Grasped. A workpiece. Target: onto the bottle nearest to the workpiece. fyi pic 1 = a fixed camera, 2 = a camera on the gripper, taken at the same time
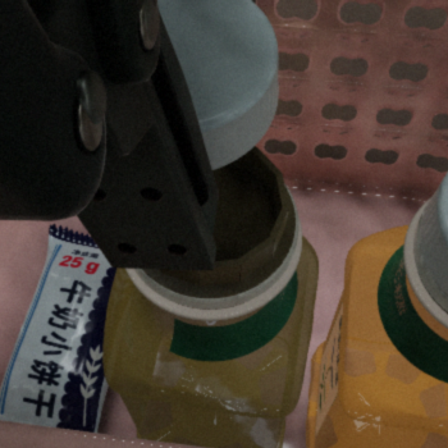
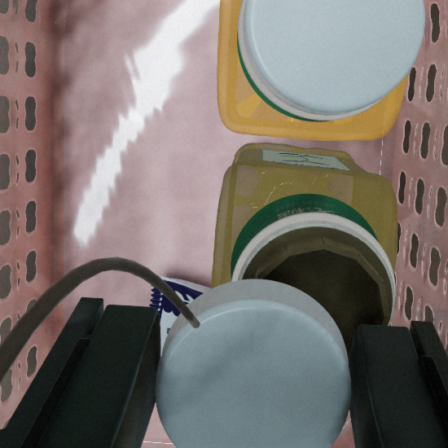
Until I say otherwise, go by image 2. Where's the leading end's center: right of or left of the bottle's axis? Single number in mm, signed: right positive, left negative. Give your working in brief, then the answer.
Leading end at [254, 367], bottle at [318, 314]
Gap along the axis ≈ 14.5 mm
Pushed straight on, it lands at [255, 341]
Its miss has a component of 65.5 px left
Scale that way ≈ 4.32 px/mm
Offset = 65.5 / 4.32 = 15.2 mm
Answer: -15.2
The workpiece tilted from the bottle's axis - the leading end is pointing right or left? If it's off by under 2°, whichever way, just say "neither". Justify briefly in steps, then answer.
Leading end at [254, 367]
10 mm back along its center line: [253, 389]
If it were straight, that would be at [254, 388]
The difference has a component of 0.9 px left
At about 5.15 px/mm, that's 0.9 / 5.15 = 0.2 mm
Its rear end leans asin(0.2 / 10) = 1° that way, so its leading end points right
Answer: neither
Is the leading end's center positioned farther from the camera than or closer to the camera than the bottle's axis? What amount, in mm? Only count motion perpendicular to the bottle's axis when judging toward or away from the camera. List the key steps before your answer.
Image 2: leading end at [254, 367], bottle at [318, 314]
Image 1: leading end at [180, 96], bottle at [209, 198]
Let g be the gap along the axis, d the offset away from image 2's camera, and s the offset to the right in image 2
s ≈ -15.1 mm
In image 2 it looks 7.5 mm out along the axis: 0.34 g + 0.93 d + 0.14 s = 7.5
In image 1 it looks 20.5 mm out along the axis: 0.53 g - 0.85 s = 20.5
Solving: g = 14.5 mm, d = 5.1 mm
Answer: farther, 5.1 mm
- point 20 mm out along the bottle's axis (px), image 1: [207, 140]
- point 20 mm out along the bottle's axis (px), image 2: [327, 347]
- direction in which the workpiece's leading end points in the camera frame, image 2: [-0.01, -0.19, 0.98]
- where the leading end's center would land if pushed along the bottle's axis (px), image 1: [184, 140]
